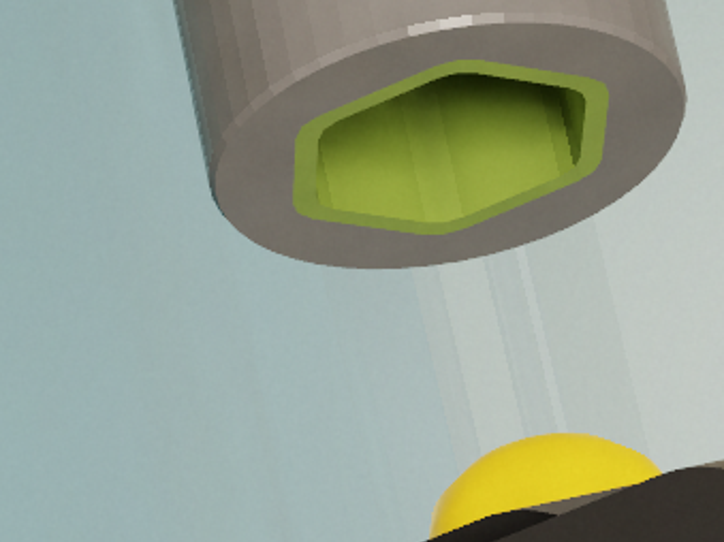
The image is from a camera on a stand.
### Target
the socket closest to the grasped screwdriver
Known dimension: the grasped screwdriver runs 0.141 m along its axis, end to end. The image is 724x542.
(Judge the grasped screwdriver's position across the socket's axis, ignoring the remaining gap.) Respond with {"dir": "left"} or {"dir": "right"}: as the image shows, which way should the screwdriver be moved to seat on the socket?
{"dir": "left"}
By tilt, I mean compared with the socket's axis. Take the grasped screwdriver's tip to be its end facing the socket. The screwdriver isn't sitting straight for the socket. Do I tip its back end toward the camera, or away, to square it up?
Away
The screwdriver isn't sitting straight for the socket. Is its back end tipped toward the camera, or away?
Toward
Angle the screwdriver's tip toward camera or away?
toward
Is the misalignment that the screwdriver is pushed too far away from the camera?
No
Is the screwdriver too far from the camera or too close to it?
Too close to the camera, by 1.3 mm.
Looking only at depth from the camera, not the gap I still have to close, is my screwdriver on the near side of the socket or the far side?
It's on the near side.
